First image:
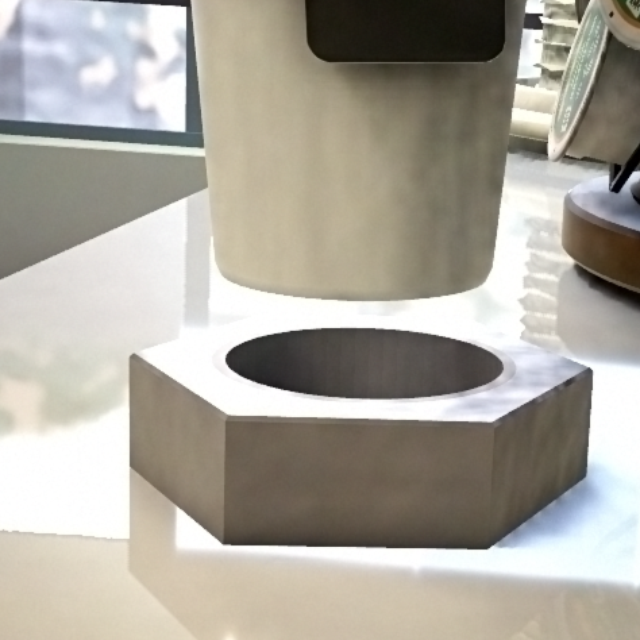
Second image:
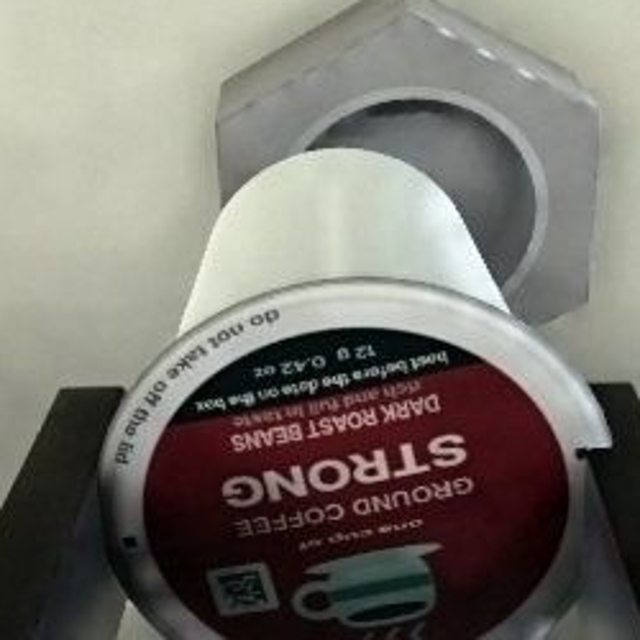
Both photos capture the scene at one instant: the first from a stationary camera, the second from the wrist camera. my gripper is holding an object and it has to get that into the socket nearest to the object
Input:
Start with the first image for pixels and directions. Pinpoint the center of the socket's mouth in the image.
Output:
(366, 360)
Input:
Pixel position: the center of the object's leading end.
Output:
(355, 275)
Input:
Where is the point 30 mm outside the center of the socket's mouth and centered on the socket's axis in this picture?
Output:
(373, 151)
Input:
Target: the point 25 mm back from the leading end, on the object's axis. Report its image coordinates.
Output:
(359, 86)
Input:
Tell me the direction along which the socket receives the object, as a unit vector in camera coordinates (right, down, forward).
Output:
[-0.06, 0.98, 0.20]
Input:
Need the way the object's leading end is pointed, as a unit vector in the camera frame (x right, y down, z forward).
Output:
[-0.05, 0.98, 0.21]
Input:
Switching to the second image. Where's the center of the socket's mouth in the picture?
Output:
(407, 217)
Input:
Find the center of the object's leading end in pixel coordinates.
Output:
(337, 262)
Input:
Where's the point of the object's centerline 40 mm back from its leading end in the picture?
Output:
(354, 476)
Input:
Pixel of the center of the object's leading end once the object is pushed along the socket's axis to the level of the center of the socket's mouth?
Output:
(332, 209)
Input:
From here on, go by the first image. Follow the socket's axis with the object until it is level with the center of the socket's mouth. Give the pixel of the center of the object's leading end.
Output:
(351, 381)
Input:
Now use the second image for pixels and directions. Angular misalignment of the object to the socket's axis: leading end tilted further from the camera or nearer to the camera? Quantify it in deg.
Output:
further, 1°
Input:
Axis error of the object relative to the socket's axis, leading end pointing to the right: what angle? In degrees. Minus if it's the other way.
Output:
0
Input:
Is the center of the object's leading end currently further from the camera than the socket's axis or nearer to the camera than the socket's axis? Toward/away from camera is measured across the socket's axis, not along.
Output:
nearer
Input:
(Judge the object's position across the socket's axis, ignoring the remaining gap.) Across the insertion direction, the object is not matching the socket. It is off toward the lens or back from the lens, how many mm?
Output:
Toward the lens, 3 mm.
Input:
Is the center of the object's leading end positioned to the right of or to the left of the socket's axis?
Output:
left
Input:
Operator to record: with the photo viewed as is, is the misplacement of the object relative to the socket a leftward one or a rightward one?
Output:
Leftward
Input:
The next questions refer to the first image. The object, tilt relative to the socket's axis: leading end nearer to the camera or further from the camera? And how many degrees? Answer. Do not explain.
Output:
0°
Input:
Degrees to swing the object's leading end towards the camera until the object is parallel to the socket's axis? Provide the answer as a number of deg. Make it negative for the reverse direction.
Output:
0
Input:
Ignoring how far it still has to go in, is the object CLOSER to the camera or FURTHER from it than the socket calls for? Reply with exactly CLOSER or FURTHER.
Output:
CLOSER
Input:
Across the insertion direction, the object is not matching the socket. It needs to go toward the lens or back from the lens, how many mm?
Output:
Back from the lens, 11 mm.
